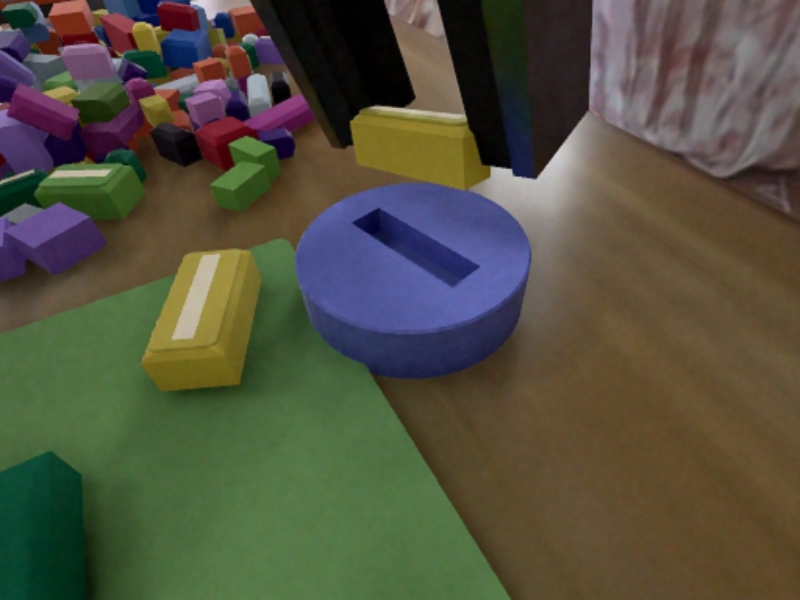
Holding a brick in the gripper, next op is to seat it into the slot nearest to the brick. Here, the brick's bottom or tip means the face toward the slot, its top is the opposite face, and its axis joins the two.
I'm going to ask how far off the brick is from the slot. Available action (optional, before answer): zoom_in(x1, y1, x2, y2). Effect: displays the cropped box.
zoom_in(260, 70, 580, 390)
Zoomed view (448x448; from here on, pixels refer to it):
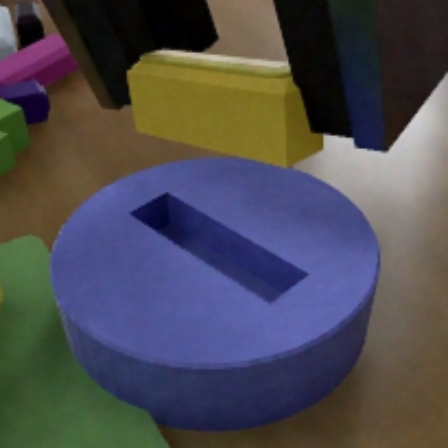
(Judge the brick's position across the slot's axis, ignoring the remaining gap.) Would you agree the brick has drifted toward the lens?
No
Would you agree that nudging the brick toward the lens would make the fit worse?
No
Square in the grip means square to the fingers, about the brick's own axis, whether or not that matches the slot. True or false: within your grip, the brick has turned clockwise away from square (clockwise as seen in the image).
True
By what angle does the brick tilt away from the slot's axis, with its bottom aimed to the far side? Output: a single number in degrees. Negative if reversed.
-10.7
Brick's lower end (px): x=221, y=139
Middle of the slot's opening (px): x=212, y=241
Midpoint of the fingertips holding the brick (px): x=256, y=77
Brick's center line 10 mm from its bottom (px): x=215, y=71
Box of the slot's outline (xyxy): [128, 192, 309, 303]
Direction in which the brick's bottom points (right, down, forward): [0.11, 0.82, 0.56]
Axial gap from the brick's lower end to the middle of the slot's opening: 15.6 mm
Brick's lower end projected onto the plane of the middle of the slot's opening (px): x=223, y=223
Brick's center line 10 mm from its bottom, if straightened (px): x=220, y=75
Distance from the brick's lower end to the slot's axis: 5.4 mm
